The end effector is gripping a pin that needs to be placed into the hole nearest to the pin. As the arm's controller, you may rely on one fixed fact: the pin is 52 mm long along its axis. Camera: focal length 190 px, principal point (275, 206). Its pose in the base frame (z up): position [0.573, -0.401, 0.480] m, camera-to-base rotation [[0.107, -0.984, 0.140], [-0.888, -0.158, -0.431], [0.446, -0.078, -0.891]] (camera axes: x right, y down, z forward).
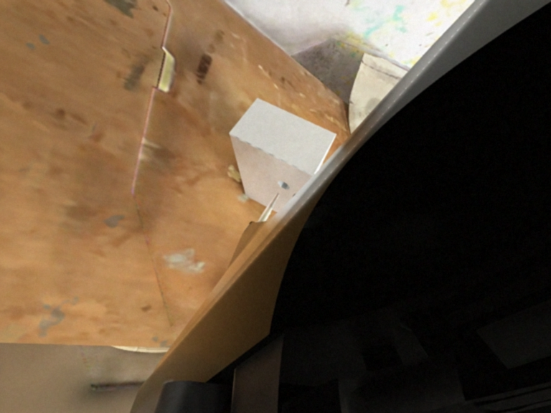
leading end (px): (278, 192)
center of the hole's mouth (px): (283, 185)
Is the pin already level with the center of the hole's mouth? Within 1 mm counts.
no
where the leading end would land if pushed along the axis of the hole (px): (283, 184)
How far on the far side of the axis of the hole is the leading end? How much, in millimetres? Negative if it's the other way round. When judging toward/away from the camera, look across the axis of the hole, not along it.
-1.6
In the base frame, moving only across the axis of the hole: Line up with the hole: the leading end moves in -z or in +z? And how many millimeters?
1.4 mm -z
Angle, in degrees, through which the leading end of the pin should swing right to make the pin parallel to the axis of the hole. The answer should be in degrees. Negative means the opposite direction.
0
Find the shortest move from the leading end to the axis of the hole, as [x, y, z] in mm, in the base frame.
[-0.3, -0.7, -1.4]
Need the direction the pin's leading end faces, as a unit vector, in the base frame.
[0.89, -0.45, -0.04]
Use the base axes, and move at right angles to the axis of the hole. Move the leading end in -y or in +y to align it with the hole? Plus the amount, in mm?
0.7 mm -y
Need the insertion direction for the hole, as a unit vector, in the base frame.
[0.90, -0.44, 0.00]
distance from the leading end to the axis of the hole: 1.6 mm
